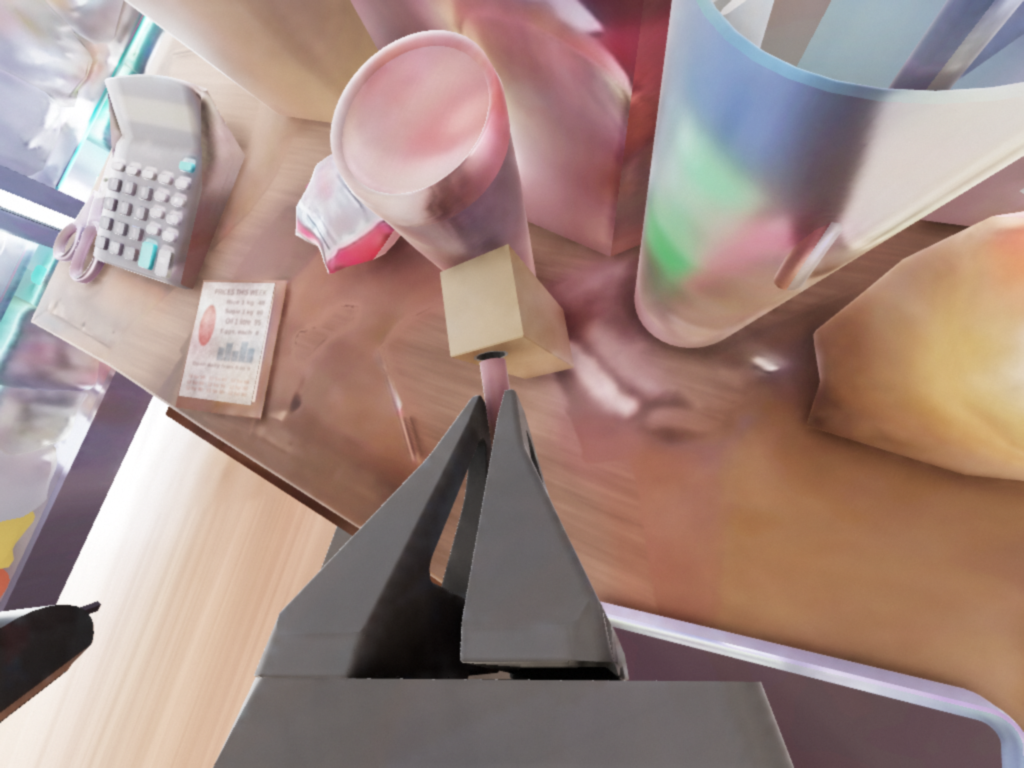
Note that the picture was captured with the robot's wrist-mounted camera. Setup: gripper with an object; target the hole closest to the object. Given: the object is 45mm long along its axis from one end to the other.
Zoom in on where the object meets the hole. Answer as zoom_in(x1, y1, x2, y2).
zoom_in(440, 340, 540, 440)
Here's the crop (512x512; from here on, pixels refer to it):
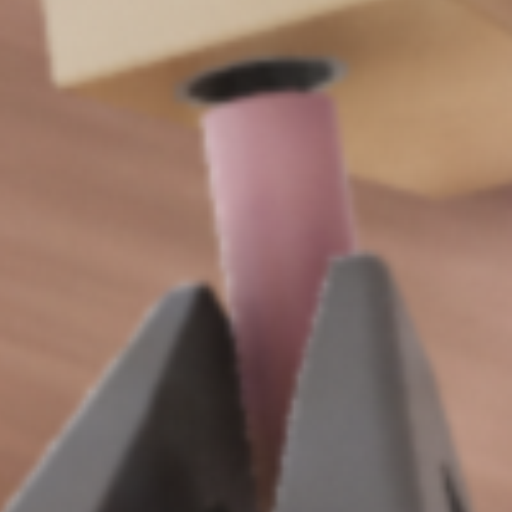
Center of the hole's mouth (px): (261, 82)
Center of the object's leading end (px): (269, 110)
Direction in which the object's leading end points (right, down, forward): [-0.15, -0.97, 0.16]
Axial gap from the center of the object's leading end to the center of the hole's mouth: 4 mm
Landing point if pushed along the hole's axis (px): (262, 65)
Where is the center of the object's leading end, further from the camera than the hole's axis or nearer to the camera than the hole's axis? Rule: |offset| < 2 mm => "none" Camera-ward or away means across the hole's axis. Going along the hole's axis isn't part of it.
Nearer
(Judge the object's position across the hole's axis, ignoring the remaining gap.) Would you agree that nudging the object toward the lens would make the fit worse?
Yes
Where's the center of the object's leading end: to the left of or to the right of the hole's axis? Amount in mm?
0 mm
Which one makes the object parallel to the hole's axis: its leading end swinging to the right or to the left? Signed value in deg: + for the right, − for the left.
0
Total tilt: 0 degrees
